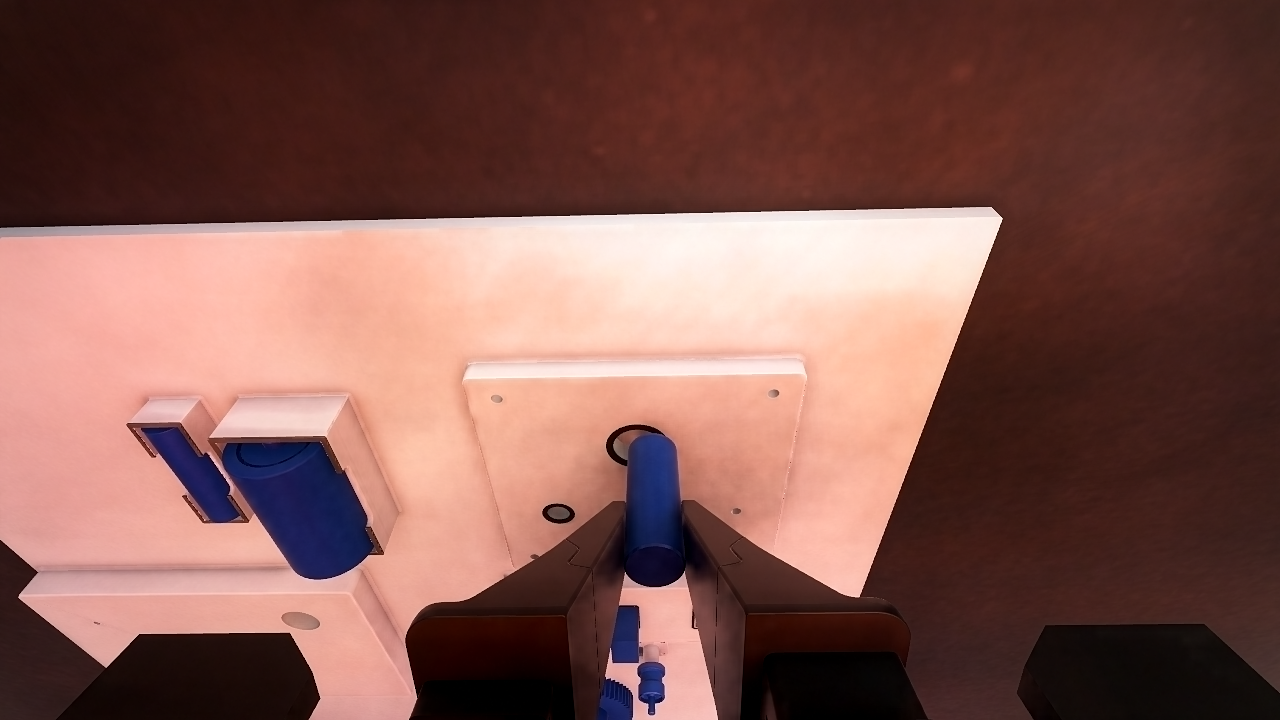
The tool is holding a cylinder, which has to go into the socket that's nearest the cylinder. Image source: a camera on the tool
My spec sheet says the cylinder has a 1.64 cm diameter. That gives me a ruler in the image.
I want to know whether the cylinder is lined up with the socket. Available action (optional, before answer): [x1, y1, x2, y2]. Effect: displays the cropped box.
[540, 370, 810, 640]
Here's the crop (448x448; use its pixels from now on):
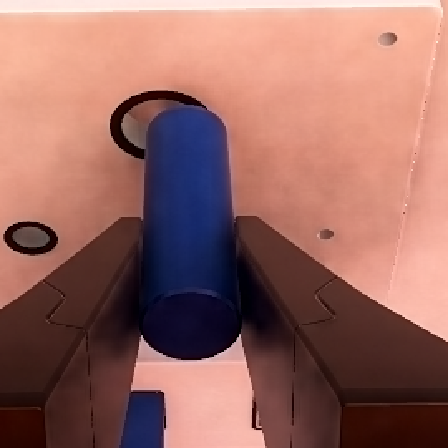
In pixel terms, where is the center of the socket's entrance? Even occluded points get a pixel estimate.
[161, 127]
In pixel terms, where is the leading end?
[186, 136]
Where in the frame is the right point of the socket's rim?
[202, 127]
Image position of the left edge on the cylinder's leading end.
[145, 136]
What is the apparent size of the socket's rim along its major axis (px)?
81 px
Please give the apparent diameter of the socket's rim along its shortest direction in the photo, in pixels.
55 px
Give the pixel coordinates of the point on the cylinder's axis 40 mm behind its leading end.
[189, 285]
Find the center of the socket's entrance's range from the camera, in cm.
21.7 cm
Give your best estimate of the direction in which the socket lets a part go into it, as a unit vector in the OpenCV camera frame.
[0.01, -0.63, 0.78]
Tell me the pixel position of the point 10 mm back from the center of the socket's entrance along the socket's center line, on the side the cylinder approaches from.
[161, 163]
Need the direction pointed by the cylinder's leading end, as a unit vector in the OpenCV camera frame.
[0.01, -0.49, 0.87]
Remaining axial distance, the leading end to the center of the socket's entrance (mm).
8 mm
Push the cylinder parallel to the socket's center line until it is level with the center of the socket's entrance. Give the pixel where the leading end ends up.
[186, 106]
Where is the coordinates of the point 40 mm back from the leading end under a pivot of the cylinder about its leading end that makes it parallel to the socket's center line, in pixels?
[189, 311]
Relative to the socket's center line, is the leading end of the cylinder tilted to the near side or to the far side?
Far side
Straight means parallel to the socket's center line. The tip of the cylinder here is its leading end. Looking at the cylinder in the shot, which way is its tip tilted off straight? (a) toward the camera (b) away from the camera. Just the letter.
b
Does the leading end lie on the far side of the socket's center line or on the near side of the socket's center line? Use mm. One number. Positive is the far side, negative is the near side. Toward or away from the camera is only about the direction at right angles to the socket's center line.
-7
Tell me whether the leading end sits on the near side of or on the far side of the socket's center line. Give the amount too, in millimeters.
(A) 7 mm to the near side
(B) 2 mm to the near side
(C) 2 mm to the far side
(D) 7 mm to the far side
A
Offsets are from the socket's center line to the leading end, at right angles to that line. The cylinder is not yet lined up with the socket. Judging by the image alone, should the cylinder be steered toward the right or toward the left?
Toward the left
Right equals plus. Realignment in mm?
-5 mm
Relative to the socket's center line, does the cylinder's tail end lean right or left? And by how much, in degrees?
0°
